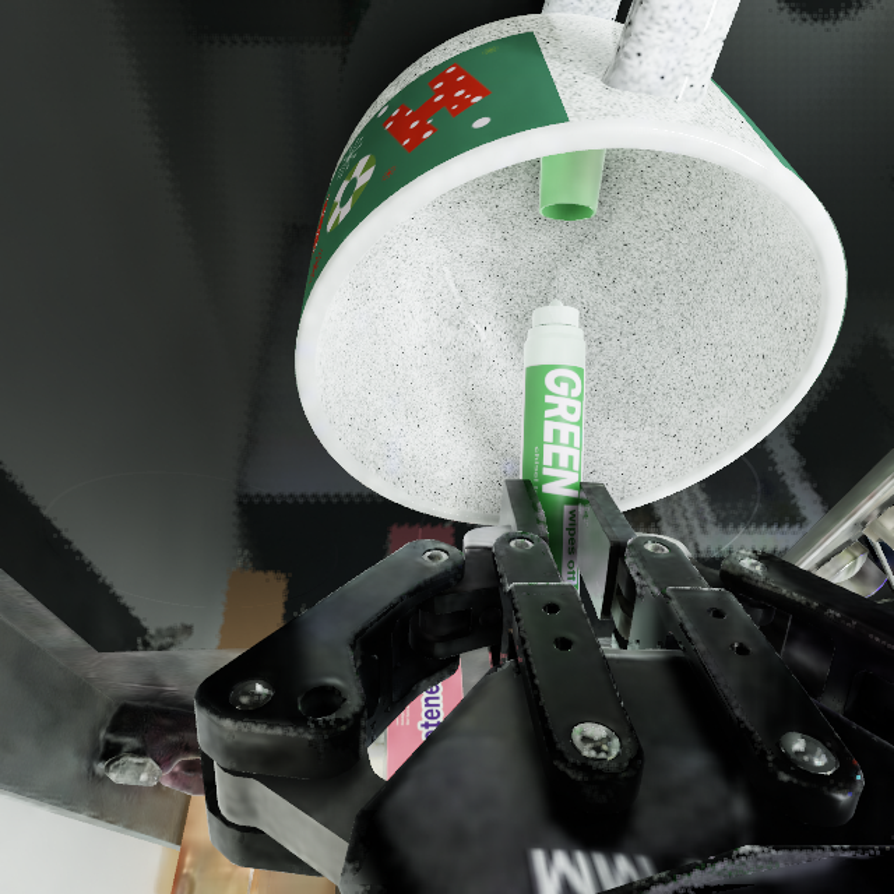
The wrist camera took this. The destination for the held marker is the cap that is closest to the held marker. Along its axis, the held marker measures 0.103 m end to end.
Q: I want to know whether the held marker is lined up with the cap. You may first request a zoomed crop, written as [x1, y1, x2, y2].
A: [340, 110, 720, 490]
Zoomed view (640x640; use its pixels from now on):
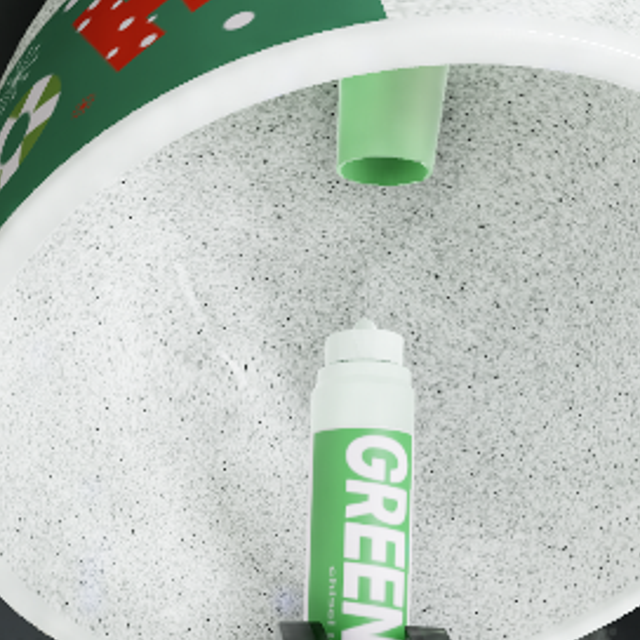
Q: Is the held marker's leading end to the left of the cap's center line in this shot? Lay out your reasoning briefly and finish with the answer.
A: Leading end at (364, 319), cap at (383, 171)
Gap along the axis ≈ 22.7 mm
Pushed straight in, it lands at (377, 187)
Its miss has a component of 5.2 px to the left
Scale that way ≈ 5.97 px/mm
Offset = 5.2 / 5.97 = 0.9 mm
So: yes
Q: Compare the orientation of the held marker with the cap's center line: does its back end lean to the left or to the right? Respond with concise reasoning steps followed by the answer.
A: Leading end at (364, 319)
50 mm back along its center line: (356, 603)
If it were straight, that would be at (338, 600)
The difference has a component of 17.6 px to the right
At about 5.74 px/mm, that's 17.6 / 5.74 = 3.1 mm
Its back end leans asin(3.1 / 50) = 4° that way, so its leading end points to the left
So: right
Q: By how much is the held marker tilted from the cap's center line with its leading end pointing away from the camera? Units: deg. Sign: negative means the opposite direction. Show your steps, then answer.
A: If it were straight, the held marker would be seen about 80° from end-on
It's seen about 73° from end-on
Its back end leans 80 - 73 = 7° nearer to the camera, so its leading end points further from the camera
So: 7
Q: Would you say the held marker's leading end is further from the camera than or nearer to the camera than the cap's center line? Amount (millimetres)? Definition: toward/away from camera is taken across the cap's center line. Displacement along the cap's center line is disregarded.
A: further, 8.5 mm
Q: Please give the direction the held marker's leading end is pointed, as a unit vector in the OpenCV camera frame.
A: [0.04, -1.00, 0.05]
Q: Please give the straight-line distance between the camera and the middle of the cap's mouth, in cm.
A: 18.3 cm
